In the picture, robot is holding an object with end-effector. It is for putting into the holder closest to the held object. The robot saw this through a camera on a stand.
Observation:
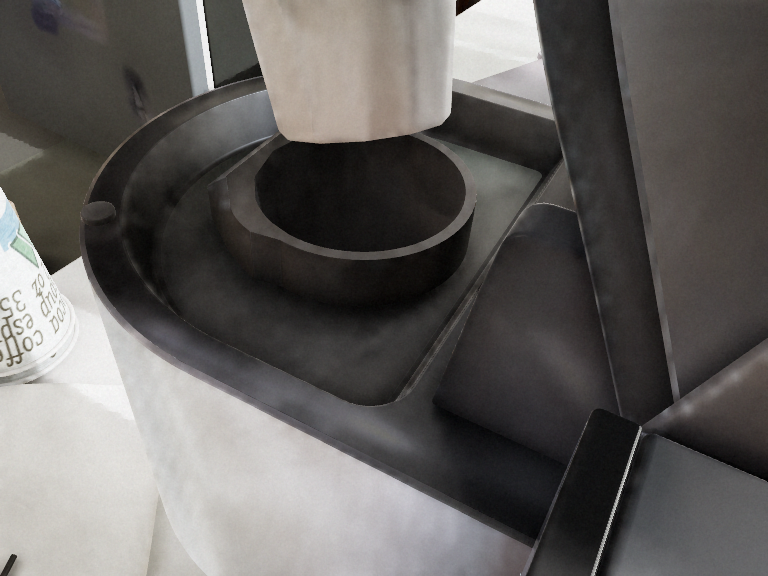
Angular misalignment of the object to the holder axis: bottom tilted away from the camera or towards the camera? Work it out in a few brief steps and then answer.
If it were straight, the object would be seen about 60° from end-on
It's seen about 80° from end-on
Its rear end leans 80 - 60 = 20° away from the camera, so its bottom points towards the camera
Final answer: Towards
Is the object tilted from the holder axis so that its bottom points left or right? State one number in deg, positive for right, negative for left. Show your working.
Bottom at (365, 125)
20 mm back along its center line: (354, 28)
If it were straight, that would be at (368, 36)
The difference has a component of 13.7 px left
At about 4.92 px/mm, that's 13.7 / 4.92 = 2.8 mm
Its rear end leans asin(2.8 / 20) = 8° that way, so its bottom points right
Final answer: 8
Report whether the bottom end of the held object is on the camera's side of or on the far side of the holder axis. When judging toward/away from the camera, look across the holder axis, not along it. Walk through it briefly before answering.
Bottom at (365, 125), holder at (360, 183)
Gap along the axis ≈ 9.2 mm
Pushed straight in, it lands at (363, 161)
Its miss has a component of 22.2 px away from the camera
Scale that way ≈ 2.5 px/mm
Offset = 22.2 / 2.5 = 8.9 mm
Final answer: Far side
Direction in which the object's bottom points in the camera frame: [0.09, 0.91, 0.39]
